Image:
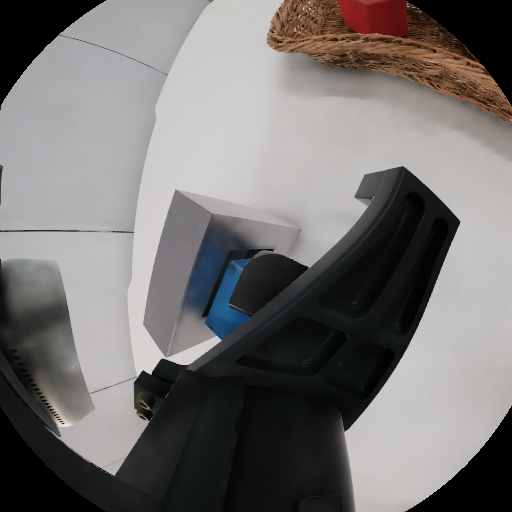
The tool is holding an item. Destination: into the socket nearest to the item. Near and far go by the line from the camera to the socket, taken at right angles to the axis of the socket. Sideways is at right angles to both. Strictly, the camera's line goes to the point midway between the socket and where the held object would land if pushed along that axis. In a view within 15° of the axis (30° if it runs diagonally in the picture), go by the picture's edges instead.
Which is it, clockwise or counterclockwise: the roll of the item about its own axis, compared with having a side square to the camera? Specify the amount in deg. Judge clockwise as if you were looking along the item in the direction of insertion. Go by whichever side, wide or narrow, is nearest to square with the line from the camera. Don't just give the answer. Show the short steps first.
Across its leading end, its midline runs from (228, 313) to (254, 257)
Square to the camera, that would run from (217, 314) to (262, 260)
So it's rolled about 32° counterclockwise
=> Counterclockwise, 32 deg
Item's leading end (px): (240, 287)
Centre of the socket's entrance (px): (240, 281)
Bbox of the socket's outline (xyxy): [201, 248, 274, 317]
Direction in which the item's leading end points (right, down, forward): [-0.73, -0.51, 0.46]
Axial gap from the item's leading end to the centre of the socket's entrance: 1.5 mm
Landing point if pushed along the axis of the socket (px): (238, 286)
